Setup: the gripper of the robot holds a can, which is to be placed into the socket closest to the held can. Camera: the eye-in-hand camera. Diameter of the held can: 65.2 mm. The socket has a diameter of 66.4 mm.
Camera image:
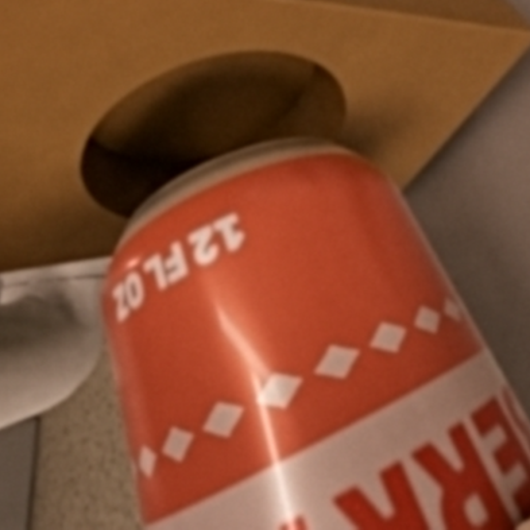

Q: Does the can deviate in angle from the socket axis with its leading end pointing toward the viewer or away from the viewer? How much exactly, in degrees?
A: 6 deg toward
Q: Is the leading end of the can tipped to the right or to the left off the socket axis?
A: left
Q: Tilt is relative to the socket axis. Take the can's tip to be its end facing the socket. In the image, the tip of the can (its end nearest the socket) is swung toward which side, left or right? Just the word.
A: left
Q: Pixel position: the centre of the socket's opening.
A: [225, 150]
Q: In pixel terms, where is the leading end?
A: [242, 203]
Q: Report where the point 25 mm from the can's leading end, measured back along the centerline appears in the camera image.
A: [282, 310]
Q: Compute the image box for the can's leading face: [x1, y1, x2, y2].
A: [120, 134, 347, 259]
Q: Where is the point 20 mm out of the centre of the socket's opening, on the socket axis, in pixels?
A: [248, 219]
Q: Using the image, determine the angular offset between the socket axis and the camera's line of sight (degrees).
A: 56
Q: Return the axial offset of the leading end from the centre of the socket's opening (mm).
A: 16.3
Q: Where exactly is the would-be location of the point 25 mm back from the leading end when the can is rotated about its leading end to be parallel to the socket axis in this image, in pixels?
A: [278, 309]
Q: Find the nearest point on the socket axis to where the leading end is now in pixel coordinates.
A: [243, 205]
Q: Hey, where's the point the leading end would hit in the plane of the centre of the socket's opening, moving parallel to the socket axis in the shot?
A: [223, 147]
